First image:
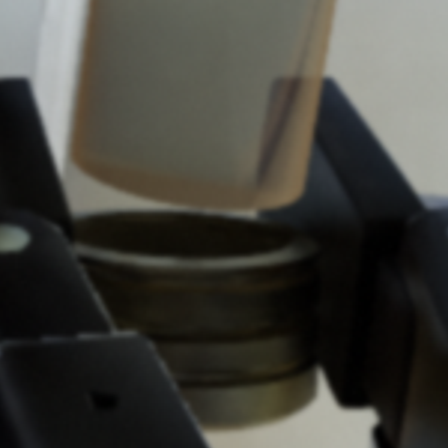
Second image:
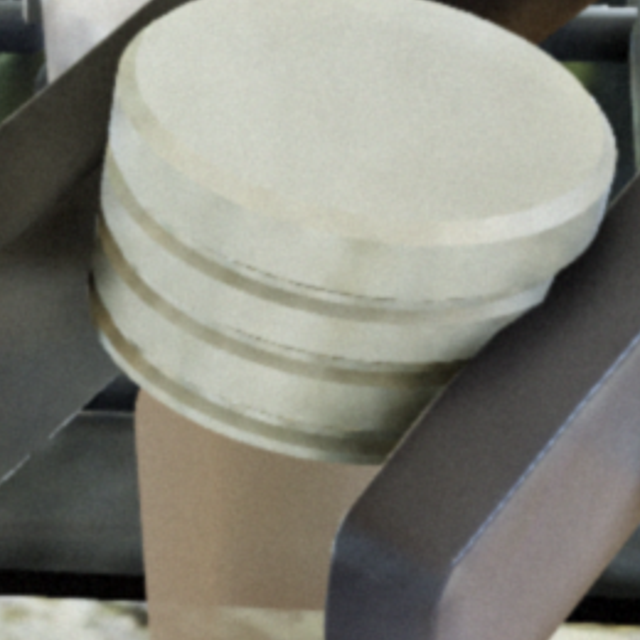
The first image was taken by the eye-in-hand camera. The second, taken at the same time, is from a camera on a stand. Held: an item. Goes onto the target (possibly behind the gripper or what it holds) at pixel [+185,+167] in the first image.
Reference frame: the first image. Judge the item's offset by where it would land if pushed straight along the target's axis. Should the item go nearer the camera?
No

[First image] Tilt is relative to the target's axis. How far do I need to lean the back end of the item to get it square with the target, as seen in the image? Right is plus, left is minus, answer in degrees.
-7°

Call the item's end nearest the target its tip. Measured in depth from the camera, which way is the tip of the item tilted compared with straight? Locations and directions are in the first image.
Away from the camera

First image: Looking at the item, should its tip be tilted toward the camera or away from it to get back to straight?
toward

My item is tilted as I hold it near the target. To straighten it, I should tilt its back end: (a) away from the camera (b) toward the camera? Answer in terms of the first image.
a
